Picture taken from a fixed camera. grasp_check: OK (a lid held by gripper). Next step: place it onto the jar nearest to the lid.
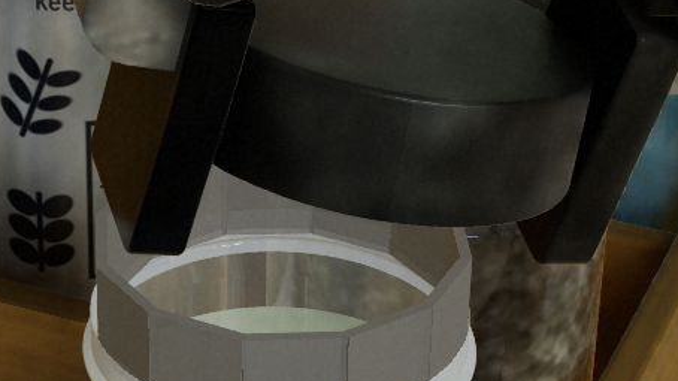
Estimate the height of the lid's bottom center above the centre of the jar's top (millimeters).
5.4 mm

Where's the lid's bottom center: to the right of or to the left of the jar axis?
right

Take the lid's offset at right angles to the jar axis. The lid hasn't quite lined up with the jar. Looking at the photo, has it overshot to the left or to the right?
It has overshot to the right.

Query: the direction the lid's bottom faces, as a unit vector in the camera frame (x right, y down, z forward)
[-0.17, 0.91, 0.38]

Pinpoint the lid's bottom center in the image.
(365, 138)

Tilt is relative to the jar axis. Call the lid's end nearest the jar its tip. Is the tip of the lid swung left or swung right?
It's swung left.

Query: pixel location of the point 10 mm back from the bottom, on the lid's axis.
(381, 62)

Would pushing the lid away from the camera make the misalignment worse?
Yes

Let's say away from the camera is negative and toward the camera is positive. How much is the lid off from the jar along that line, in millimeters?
-14.9 mm

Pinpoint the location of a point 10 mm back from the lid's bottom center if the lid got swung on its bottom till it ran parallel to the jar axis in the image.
(367, 65)

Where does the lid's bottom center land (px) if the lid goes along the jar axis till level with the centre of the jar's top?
(363, 176)

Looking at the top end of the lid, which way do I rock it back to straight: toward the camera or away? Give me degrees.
Toward the camera, 8°

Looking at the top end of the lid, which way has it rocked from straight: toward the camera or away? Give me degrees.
Away from the camera, 8°

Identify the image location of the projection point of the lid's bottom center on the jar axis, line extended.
(282, 197)

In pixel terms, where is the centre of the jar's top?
(281, 236)
